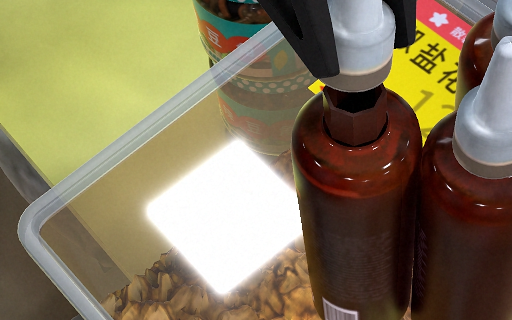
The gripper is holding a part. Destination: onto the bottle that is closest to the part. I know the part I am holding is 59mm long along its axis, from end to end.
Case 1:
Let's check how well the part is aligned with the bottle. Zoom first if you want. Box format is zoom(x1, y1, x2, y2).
zoom(300, 0, 500, 200)
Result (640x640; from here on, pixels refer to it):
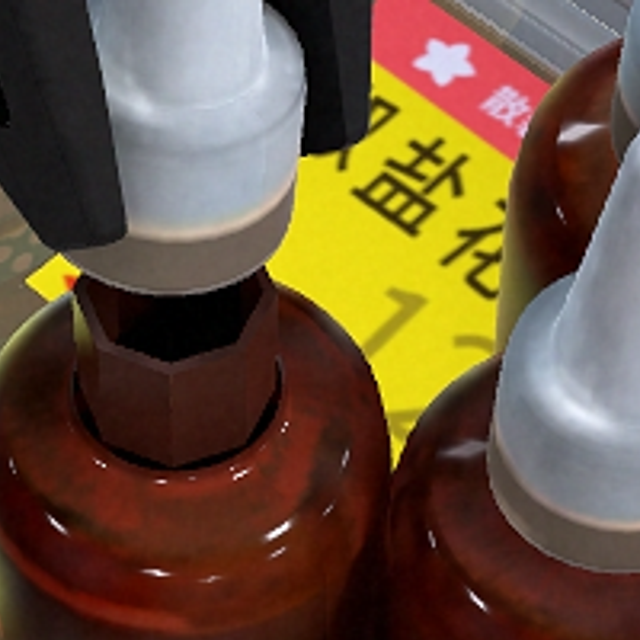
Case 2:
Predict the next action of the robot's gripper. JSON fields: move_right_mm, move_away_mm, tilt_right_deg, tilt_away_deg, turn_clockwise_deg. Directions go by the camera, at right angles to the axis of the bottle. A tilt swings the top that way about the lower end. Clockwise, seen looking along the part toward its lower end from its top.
{"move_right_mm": 0.9, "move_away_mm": -3.4, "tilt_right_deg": -5, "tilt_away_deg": -7, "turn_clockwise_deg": 0}
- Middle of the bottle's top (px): (173, 289)
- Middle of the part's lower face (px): (162, 204)
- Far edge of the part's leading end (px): (158, 114)
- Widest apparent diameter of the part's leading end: 259 px
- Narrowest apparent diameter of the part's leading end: 182 px
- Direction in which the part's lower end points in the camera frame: [0.01, 0.63, 0.77]
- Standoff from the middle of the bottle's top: 11.0 mm
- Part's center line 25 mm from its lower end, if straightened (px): (157, 52)
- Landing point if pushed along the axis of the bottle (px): (164, 265)
